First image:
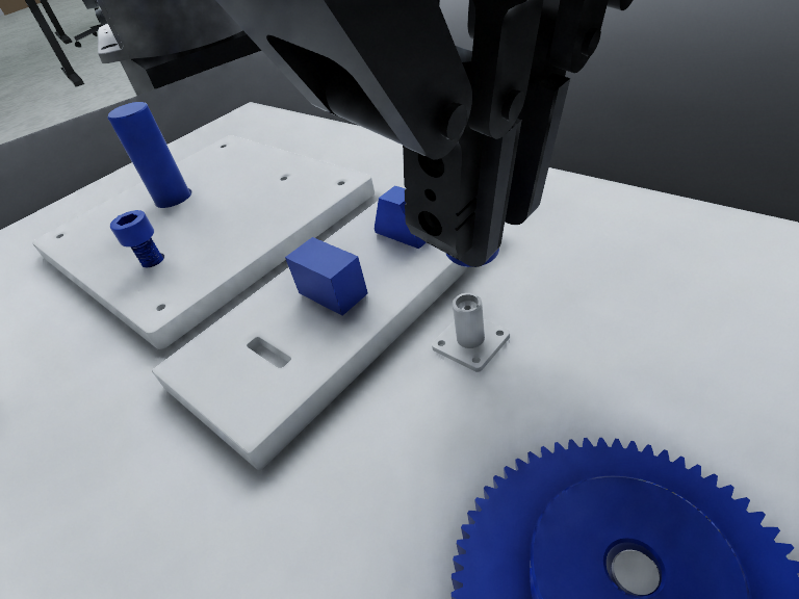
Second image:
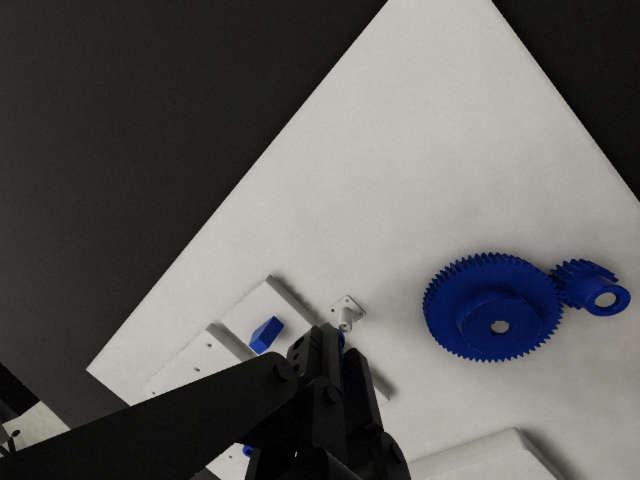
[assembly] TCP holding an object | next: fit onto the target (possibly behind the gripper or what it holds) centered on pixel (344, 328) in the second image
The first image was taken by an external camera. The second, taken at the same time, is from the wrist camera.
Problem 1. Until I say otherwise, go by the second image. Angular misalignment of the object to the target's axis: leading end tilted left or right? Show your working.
Leading end at (330, 338)
10 mm back along its center line: (329, 352)
If it were straight, that would be at (327, 353)
The difference has a component of 1.6 px right
At about 2.1 px/mm, that's 1.6 / 2.1 = 0.8 mm
Its rear end leans asin(0.8 / 10) = 5° that way, so its leading end points left
So: Left
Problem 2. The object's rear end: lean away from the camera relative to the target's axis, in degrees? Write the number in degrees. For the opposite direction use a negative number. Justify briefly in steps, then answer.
Leading end at (330, 338)
10 mm back along its center line: (329, 352)
If it were straight, that would be at (327, 353)
The difference has a component of 0.9 px toward the camera
At about 1.61 px/mm, that's 0.9 / 1.61 = 0.6 mm
Its rear end leans asin(0.6 / 10) = 3° that way, so its leading end points away from the camera
So: -3
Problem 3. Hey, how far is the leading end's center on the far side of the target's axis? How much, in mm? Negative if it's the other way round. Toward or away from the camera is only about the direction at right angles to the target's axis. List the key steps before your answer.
The second image: leading end at (330, 338), target at (344, 328)
The first image: leading end at (472, 250), target at (466, 302)
Let g be the gap along the axis, d the offset away from the second image's camera, and s the offset to the right in the second image
s ≈ -6.2 mm
In the second image it looks 6.1 mm out along the axis: 0.64 g + 0.77 d + 0.03 s = 6.1
In the first image it looks 2.8 mm across the axis (right is positive): -1.0 d = 2.8
Solving: g = 13.2 mm, d = -2.8 mm
So: -2.8
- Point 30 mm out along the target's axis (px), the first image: (457, 211)
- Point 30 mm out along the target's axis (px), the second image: (338, 372)
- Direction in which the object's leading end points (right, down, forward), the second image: [0.11, -0.30, 0.95]
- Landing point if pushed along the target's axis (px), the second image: (334, 321)
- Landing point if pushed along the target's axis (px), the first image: (475, 286)
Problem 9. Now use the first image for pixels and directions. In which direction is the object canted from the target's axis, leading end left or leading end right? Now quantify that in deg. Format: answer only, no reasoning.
Left, 3 degrees
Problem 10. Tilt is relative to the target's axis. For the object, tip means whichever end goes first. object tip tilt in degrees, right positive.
-3
